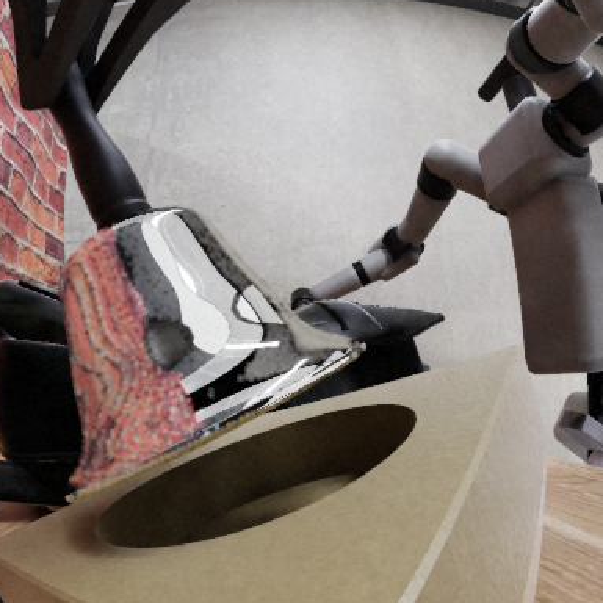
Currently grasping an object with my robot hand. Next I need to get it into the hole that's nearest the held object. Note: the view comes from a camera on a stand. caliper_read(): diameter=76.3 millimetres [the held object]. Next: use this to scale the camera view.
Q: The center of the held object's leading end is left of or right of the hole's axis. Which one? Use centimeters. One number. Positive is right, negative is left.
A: -0.41

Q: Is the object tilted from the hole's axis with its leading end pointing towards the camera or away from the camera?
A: Towards

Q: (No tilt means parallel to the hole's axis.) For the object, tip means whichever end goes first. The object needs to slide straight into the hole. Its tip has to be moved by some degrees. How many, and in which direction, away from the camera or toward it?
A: 4.8 degrees, away from the camera.

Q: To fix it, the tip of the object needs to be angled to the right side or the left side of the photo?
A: It needs to be angled to the left side.

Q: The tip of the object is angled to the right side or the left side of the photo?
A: It is angled to the right side.
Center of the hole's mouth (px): (252, 465)
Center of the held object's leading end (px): (219, 429)
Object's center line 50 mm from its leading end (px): (129, 245)
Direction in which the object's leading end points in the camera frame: [0.47, 0.88, -0.11]
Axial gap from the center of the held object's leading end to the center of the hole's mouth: 1.08 cm
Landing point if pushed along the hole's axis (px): (235, 471)
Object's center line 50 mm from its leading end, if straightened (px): (150, 229)
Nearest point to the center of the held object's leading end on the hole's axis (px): (236, 422)
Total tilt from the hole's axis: 8.7 degrees
